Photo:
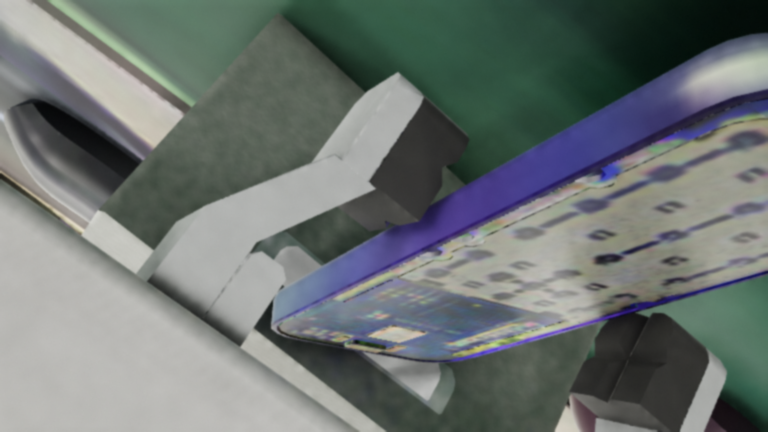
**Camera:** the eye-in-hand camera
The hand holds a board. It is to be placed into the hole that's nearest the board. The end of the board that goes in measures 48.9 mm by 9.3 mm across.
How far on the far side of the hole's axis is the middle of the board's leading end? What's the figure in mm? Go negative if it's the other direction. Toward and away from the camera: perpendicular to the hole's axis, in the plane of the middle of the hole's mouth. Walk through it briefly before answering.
Leading end at [356, 334], hole at [359, 323]
Gap along the axis ≈ 2.1 mm
Pushed straight in, it lands at [352, 335]
Its miss has a component of 9.1 px to the near side
Scale that way ≈ 3.89 px/mm
Offset = 9.1 / 3.89 = 2.3 mm
Answer: -2.3

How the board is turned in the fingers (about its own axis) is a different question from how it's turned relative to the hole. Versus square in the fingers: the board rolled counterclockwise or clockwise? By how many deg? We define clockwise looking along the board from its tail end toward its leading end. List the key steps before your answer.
Across its leading end, its midline runs from [355, 351] to [357, 317]
Square in the fingers, that would run from [349, 348] to [363, 320]
So it's rolled about 25° counterclockwise
Answer: Counterclockwise, 25°

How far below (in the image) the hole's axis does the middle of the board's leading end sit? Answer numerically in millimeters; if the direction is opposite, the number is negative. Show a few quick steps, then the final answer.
Leading end at [356, 334], hole at [359, 323]
Gap along the axis ≈ 2.1 mm
Pushed straight in, it lands at [352, 335]
Its miss has a component of 10.2 px toward the bottom of the picture
Scale that way ≈ 4.41 px/mm
Offset = 10.2 / 4.41 = 2.3 mm
Answer: 2.3

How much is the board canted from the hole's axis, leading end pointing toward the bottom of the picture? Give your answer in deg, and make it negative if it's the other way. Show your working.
Leading end at [356, 334]
50 mm back along its center line: [506, 276]
If it were straight, that would be at [490, 307]
The difference has a component of 26.6 px toward the top of the picture
At about 5.9 px/mm, that's 26.6 / 5.9 = 4.5 mm
Its tail end leans asin(4.5 / 50) = 5° that way, so its leading end points toward the bottom of the picture
Answer: 5

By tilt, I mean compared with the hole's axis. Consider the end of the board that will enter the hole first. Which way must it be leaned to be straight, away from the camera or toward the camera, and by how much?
Away from the camera, 6°

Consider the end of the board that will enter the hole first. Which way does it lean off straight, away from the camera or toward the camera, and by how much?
Toward the camera, 6°

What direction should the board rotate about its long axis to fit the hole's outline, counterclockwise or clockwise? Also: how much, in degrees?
Clockwise, 27°

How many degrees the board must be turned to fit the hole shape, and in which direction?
27° clockwise
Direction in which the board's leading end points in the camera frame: [-0.55, 0.32, 0.77]
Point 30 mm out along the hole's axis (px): [428, 307]
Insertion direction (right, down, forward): [-0.48, 0.23, 0.85]
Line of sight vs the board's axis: 34°
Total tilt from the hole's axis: 8°
